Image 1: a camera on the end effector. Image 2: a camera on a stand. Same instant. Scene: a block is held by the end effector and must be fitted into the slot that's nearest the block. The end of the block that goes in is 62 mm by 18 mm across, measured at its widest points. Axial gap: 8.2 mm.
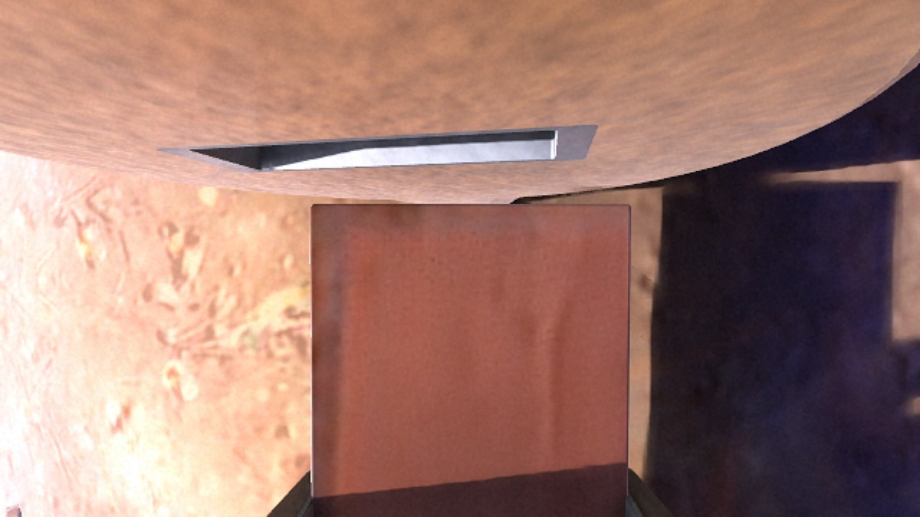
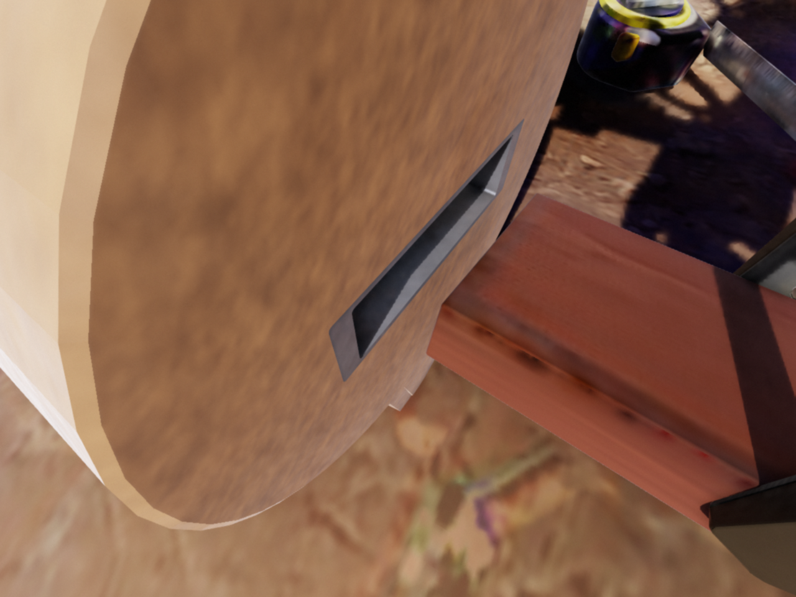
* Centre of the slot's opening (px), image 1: (377, 154)
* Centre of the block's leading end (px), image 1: (469, 208)
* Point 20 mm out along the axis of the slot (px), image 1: (377, 265)
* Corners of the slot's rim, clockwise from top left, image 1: (186, 149), (557, 129), (555, 158), (260, 170)
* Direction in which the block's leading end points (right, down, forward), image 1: [0.00, -1.00, -0.02]
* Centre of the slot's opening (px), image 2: (443, 237)
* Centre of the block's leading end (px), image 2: (487, 262)
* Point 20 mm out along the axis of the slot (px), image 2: (526, 278)
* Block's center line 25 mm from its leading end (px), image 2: (576, 307)
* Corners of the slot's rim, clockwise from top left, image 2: (513, 133), (495, 194), (360, 359), (351, 311)
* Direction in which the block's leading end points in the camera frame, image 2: [-0.82, -0.48, 0.31]
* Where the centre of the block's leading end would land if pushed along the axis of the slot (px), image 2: (461, 249)
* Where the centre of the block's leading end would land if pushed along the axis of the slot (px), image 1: (469, 169)
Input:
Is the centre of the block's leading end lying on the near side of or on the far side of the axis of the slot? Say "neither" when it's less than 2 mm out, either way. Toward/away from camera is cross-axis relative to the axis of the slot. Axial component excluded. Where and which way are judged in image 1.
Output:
Far side
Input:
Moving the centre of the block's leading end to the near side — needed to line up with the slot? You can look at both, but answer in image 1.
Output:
Yes
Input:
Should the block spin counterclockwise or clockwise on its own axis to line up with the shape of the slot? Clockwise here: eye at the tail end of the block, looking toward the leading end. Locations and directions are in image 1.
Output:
Counterclockwise
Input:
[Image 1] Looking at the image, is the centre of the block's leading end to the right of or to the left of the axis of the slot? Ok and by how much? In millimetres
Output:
17.9 mm right
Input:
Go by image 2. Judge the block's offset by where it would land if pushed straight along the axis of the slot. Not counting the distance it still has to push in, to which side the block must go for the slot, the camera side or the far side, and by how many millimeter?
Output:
To the camera side, 21.6 mm.
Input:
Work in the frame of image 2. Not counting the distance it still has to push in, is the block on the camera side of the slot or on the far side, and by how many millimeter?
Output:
On the far side, 21.6 mm.
